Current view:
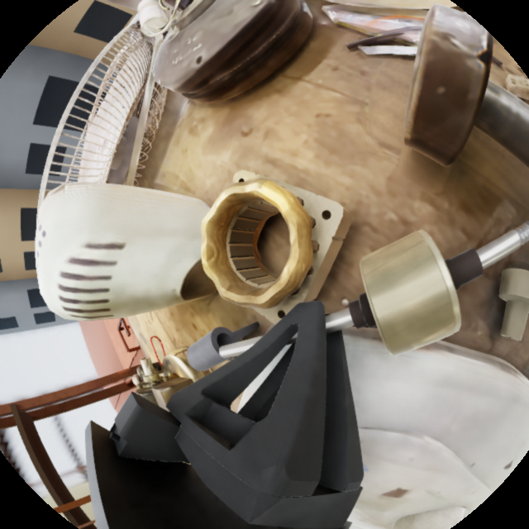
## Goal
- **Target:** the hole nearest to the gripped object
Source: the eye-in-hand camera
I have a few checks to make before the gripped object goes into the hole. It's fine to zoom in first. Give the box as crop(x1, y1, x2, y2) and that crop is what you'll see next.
crop(180, 300, 280, 400)
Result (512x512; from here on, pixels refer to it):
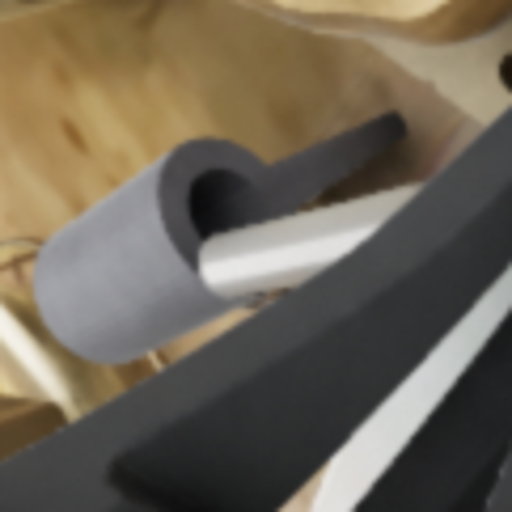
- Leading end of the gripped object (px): (218, 267)
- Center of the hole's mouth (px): (231, 214)
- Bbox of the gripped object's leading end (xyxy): [193, 235, 243, 299]
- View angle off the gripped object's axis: 41.1°
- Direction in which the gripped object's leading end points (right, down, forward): [-0.76, 0.40, 0.51]
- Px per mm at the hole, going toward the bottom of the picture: 7.8
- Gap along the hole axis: 1 mm
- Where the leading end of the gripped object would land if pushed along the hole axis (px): (212, 270)
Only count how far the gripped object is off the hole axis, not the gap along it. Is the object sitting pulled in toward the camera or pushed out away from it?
Pulled in toward the camera, 8 mm.
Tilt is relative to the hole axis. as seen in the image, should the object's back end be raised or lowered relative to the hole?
it should be raised.
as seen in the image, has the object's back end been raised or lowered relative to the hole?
it's been lowered.
